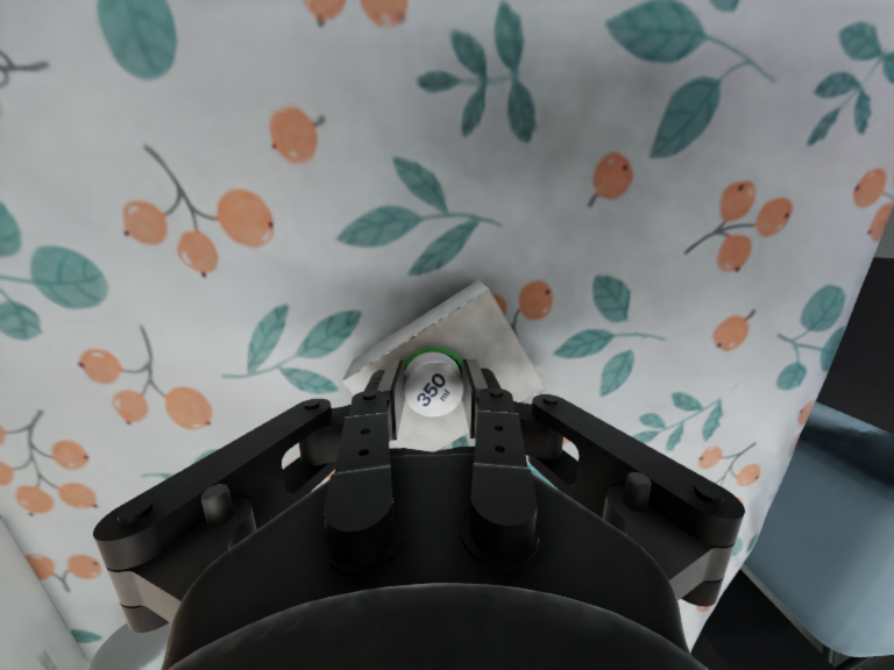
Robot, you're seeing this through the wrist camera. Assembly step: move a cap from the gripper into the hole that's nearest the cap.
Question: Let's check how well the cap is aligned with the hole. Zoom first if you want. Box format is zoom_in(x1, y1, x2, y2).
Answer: zoom_in(360, 330, 480, 450)
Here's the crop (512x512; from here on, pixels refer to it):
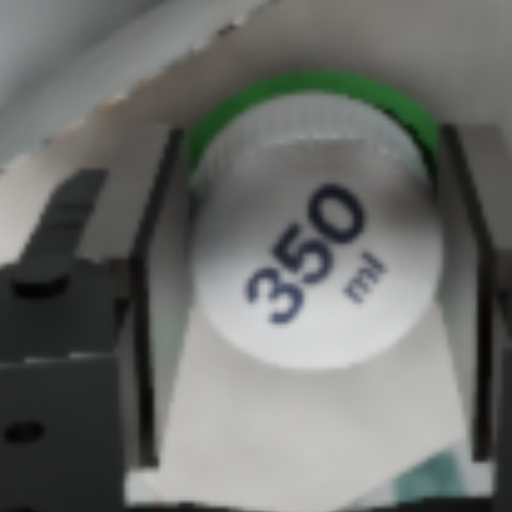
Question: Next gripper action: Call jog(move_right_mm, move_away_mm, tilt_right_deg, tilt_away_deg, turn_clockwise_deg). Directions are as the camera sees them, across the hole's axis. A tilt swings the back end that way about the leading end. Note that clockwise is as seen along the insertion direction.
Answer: jog(0.7, 2.5, -1, 2, 0)
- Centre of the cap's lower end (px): (311,205)
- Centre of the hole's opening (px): (317,215)
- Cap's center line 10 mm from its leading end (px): (315,240)
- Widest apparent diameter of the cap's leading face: 242 px
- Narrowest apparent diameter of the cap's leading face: 222 px
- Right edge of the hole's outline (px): (447,202)
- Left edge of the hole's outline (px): (186,227)
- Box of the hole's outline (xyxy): [185, 92, 447, 330]
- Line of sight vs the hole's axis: 26.2°
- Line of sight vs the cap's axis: 23.9°
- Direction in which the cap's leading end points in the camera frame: [-0.09, -0.27, 0.96]
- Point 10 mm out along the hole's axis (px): (321,252)
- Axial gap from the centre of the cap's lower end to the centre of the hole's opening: 2.3 mm
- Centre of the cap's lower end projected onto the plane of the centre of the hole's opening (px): (310,197)
